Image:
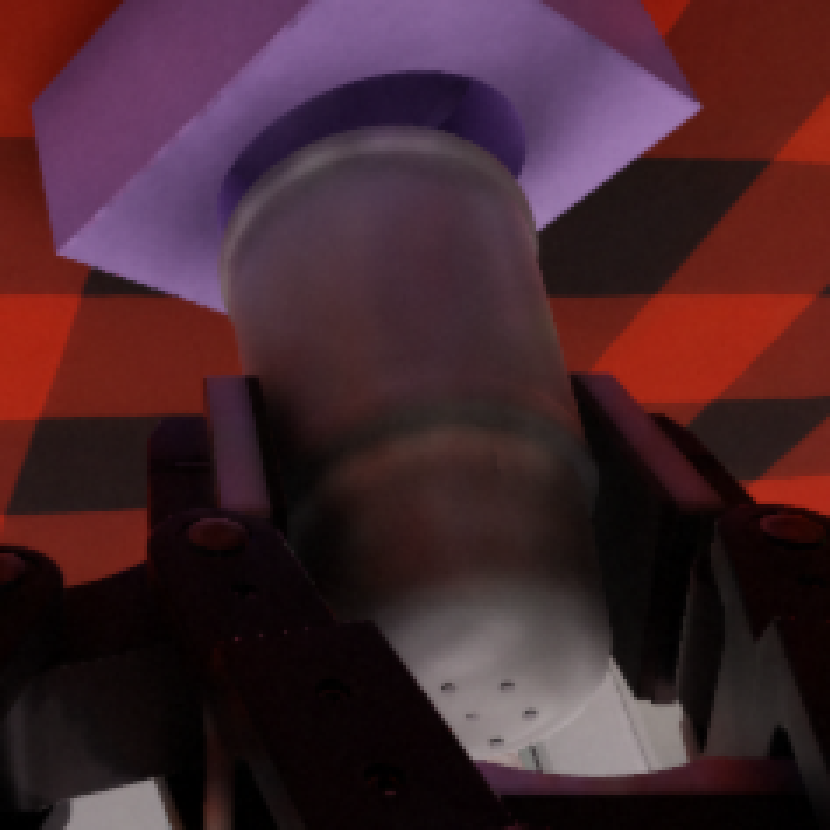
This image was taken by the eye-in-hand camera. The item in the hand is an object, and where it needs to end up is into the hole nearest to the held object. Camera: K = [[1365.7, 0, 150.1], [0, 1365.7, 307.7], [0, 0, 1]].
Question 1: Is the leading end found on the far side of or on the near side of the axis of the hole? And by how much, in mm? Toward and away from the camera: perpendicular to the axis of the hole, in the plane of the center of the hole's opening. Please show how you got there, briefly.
Leading end at [374, 254], hole at [371, 188]
Gap along the axis ≈ 8.0 mm
Pushed straight in, it lands at [358, 210]
Its miss has a component of 16.8 px to the far side
Scale that way ≈ 4.38 px/mm
Offset = 16.8 / 4.38 = 3.8 mm
=> far side, 3.8 mm

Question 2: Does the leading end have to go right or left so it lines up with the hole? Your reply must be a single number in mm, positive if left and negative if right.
-2.6

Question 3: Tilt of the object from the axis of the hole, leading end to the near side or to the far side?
far side

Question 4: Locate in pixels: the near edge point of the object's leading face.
[332, 129]

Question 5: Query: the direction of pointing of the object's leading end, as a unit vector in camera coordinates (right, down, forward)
[-0.01, -0.64, 0.76]

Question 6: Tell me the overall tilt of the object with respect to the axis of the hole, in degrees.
16°
